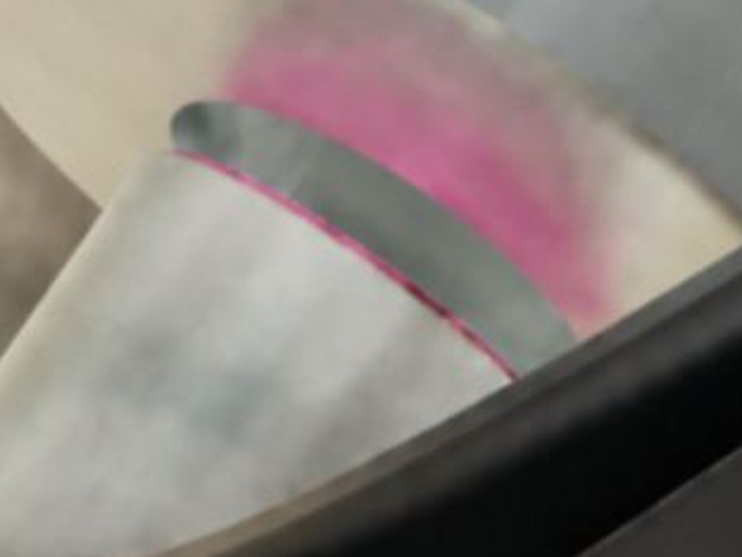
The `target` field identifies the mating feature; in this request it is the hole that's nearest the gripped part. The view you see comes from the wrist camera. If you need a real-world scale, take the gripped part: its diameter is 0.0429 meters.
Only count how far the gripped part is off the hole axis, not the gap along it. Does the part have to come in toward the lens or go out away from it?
out
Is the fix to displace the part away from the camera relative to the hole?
Yes
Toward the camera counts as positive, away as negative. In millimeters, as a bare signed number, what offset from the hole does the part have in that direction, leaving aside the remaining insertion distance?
3.7
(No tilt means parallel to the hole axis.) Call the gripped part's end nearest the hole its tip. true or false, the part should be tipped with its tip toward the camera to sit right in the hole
false
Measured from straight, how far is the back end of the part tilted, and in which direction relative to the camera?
6°, away from the camera
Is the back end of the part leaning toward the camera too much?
No
